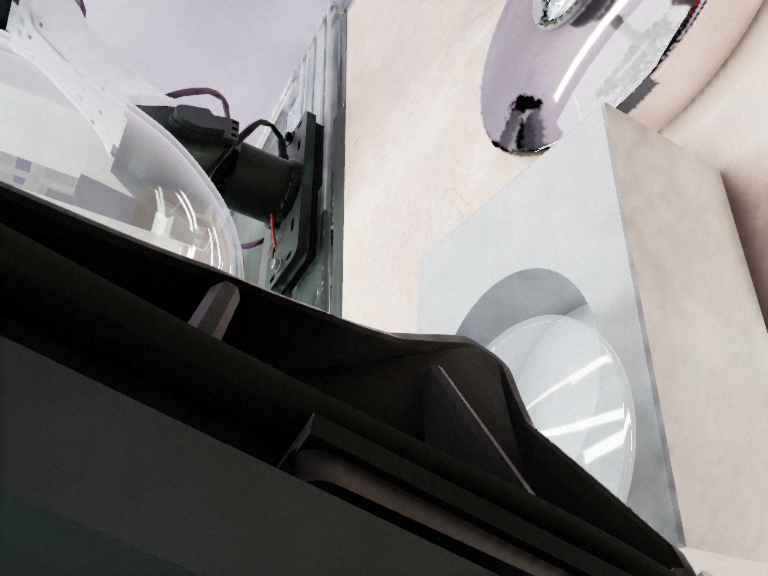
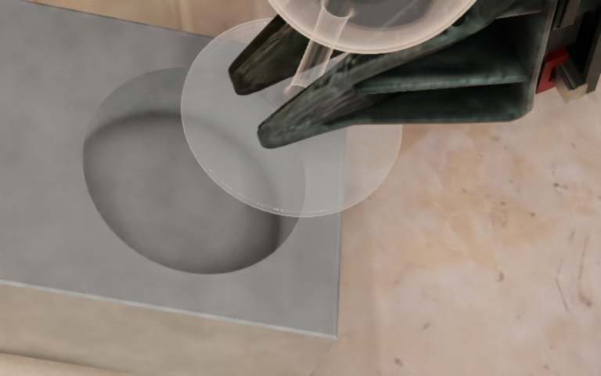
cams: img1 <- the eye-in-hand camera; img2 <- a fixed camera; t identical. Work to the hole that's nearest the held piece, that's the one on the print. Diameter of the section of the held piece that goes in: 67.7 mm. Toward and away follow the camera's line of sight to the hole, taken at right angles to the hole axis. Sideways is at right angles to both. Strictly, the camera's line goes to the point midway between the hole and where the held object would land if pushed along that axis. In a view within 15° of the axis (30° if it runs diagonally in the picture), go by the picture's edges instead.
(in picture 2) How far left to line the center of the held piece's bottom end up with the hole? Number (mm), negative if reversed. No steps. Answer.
17.0

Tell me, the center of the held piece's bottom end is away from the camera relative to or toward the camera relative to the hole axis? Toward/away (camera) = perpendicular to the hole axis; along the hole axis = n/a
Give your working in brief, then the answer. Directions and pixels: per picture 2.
Picture 2: leading end at (291, 117), hole at (195, 168)
Picture 1: leading end at (517, 456), hole at (504, 386)
Let g be the gap along the axis, d the offset away from picture 2's camera, and s the offset to the right in picture 2
s ≈ 17.0 mm
In picture 2 it looks 27.8 mm out along the axis: 0.51 g + 0.86 d - 0.02 s = 27.8
In picture 1 it looks -7.1 mm out along the axis: 0.8 g - 0.59 d - 0.06 s = -7.1
Solving: g = 11.5 mm, d = 25.9 mm
So: away

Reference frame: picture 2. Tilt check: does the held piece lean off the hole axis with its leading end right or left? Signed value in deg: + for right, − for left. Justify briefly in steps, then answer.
Leading end at (291, 117)
50 mm back along its center line: (327, 33)
If it were straight, that would be at (341, 36)
The difference has a component of 13.9 px left
At about 3.51 px/mm, that's 13.9 / 3.51 = 4.0 mm
Its back end leans asin(4.0 / 50) = 5° that way, so its leading end points right
So: 5
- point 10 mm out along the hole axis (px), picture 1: (475, 377)
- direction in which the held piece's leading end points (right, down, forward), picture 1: [0.85, 0.38, 0.36]
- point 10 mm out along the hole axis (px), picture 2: (203, 154)
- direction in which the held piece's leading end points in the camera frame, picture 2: [-0.21, 0.46, 0.87]
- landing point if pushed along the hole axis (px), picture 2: (280, 135)
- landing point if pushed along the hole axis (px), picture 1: (555, 466)

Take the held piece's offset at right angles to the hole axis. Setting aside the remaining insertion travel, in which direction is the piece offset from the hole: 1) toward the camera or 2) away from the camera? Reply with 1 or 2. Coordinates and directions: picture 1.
1

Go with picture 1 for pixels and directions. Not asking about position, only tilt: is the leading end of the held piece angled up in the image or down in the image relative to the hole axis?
down
